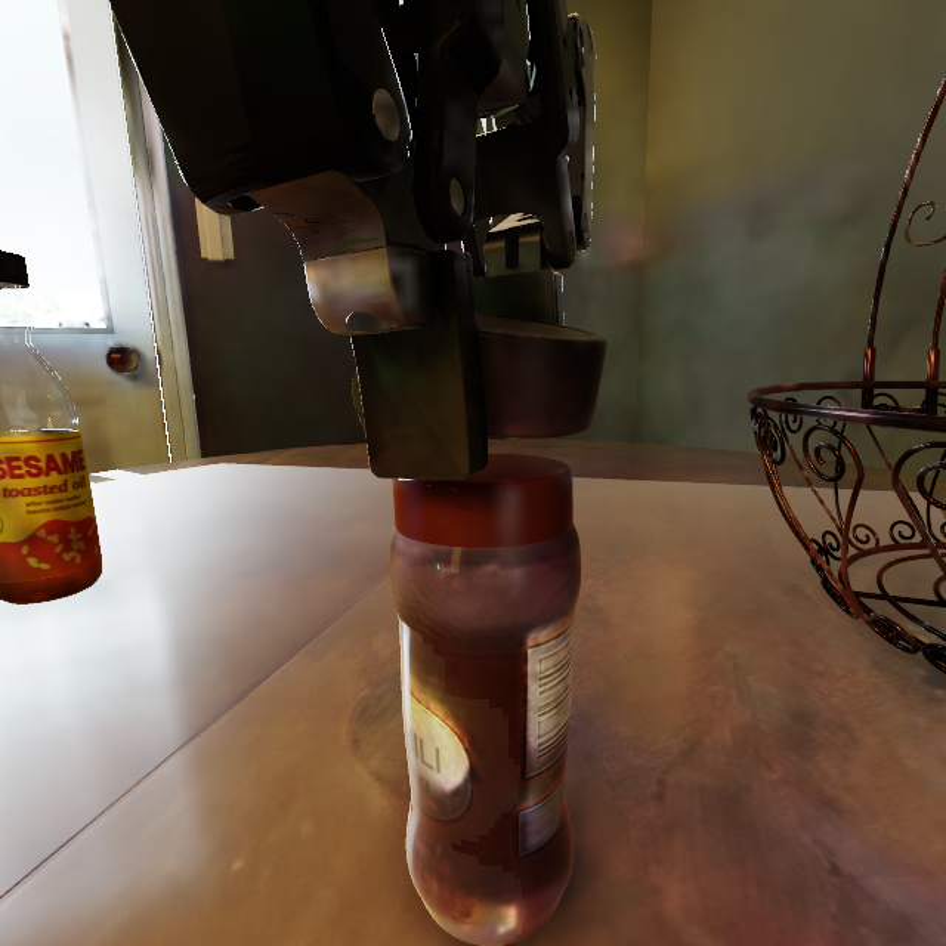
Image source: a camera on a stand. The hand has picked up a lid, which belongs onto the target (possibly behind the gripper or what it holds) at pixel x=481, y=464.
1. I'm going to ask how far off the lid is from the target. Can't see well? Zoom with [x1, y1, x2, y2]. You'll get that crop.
[280, 280, 620, 620]
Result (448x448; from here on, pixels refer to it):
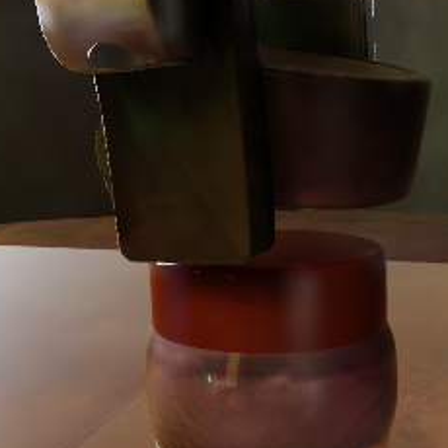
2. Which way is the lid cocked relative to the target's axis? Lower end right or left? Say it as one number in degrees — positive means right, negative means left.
-7.8
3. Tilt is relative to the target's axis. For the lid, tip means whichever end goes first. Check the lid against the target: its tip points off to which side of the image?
Left
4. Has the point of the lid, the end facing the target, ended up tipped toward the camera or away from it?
Away from it
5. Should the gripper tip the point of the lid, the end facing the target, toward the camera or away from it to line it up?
Toward the camera
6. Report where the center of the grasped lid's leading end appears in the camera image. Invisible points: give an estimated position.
(265, 168)
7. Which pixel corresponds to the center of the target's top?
(266, 244)
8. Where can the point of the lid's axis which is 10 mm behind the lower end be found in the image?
(272, 110)
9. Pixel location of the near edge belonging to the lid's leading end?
(262, 210)
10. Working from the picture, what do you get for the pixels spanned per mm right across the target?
5.7
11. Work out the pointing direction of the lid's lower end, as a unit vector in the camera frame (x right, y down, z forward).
[-0.11, 0.93, 0.34]
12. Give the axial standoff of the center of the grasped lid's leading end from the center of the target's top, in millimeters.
13
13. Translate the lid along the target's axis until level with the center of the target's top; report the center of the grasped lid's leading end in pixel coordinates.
(266, 244)
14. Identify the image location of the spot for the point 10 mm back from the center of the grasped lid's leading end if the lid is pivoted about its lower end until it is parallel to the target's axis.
(264, 109)
